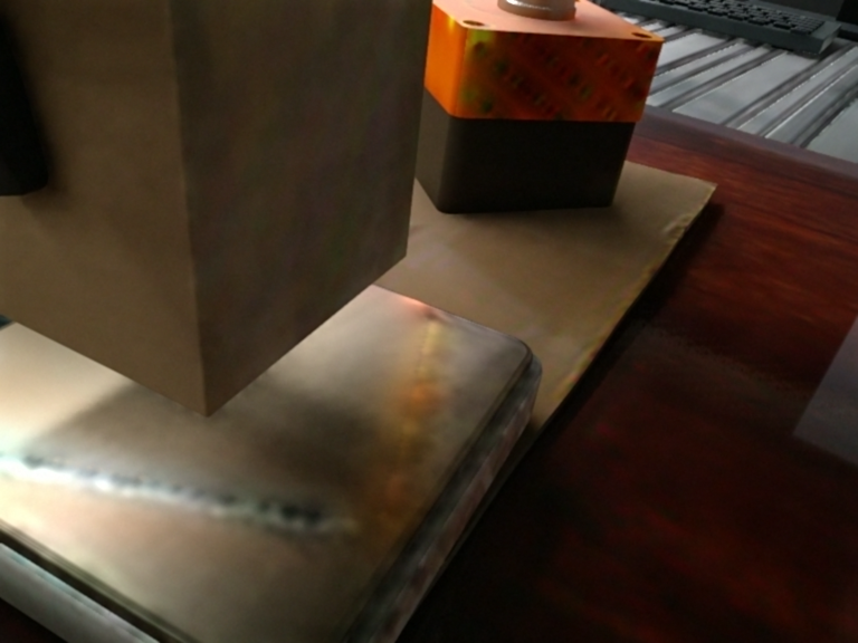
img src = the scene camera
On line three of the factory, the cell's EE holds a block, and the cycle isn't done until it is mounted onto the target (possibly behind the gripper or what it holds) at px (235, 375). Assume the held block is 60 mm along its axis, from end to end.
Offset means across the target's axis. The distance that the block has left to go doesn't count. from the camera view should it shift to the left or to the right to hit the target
to the right
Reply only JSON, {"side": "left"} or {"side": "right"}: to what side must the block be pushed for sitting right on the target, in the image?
{"side": "right"}
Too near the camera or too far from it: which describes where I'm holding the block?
Too far from it.
